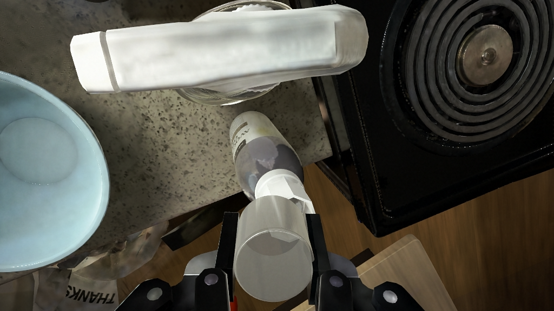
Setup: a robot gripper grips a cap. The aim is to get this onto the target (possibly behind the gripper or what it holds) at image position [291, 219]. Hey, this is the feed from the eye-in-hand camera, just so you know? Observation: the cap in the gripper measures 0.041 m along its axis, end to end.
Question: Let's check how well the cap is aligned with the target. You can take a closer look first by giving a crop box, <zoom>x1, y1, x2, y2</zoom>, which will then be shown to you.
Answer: <zoom>180, 140, 350, 310</zoom>
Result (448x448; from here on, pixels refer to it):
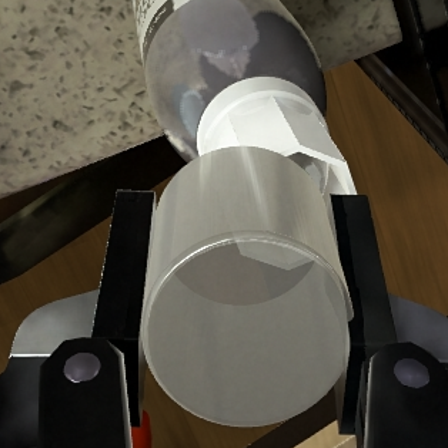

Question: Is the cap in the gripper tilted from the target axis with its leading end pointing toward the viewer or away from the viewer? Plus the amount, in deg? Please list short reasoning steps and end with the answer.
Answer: Leading end at [241, 229]
30 mm back along its center line: [245, 300]
If it were straight, that would be at [270, 320]
The difference has a component of 26.1 px toward the viewer
At about 4.86 px/mm, that's 26.1 / 4.86 = 5.4 mm
Its back end leans asin(5.4 / 30) = 10° that way, so its leading end points away from the viewer
So: away, 10°

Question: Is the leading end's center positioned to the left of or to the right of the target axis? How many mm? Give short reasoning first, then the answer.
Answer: Leading end at [241, 229], target at [293, 209]
Gap along the axis ≈ 5.4 mm
Pushed straight on, it lands at [237, 215]
Its miss has a component of 54.9 px to the left
Scale that way ≈ 4.71 px/mm
Offset = 54.9 / 4.71 = 11.7 mm
So: left, 11.7 mm

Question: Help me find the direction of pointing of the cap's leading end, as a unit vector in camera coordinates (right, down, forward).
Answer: [-0.04, -0.18, 0.98]

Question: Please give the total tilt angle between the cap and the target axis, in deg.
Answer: 12°
